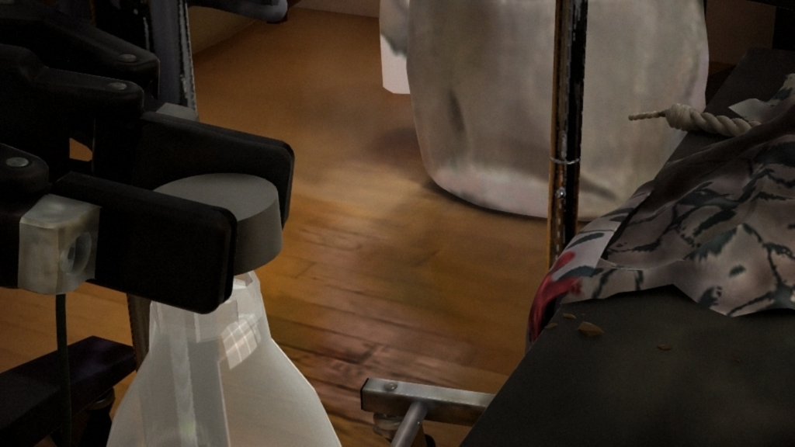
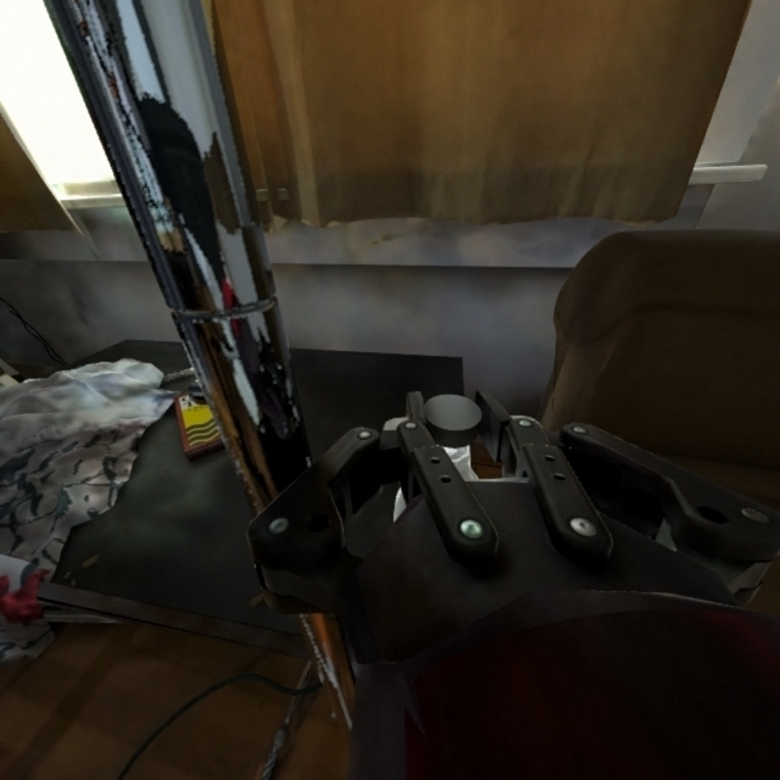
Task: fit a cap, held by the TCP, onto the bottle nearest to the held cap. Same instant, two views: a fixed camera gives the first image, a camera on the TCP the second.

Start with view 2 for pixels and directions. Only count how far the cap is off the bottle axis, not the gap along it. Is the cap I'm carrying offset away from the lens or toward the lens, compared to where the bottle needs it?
It's offset away from the lens.
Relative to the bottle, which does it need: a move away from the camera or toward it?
toward
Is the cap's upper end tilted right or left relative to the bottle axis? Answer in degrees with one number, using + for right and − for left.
1
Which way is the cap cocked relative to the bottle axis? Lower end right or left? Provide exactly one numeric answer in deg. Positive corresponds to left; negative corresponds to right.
1
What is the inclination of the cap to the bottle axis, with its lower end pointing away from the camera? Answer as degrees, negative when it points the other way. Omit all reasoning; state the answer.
2
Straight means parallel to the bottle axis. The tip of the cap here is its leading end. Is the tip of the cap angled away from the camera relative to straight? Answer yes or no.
yes
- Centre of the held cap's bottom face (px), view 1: (215, 249)
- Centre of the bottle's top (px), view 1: (204, 281)
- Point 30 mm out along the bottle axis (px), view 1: (192, 155)
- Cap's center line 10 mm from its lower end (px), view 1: (209, 207)
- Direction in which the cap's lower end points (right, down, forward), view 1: [0.06, 0.91, 0.41]
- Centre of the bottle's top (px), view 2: (447, 445)
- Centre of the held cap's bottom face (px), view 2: (449, 428)
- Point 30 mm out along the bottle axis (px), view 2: (452, 399)
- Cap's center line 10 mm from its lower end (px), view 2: (451, 413)
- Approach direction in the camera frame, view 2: [0.03, 0.85, 0.53]
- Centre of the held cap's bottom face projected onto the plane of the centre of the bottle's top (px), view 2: (448, 440)
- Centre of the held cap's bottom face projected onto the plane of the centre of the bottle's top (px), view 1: (218, 285)
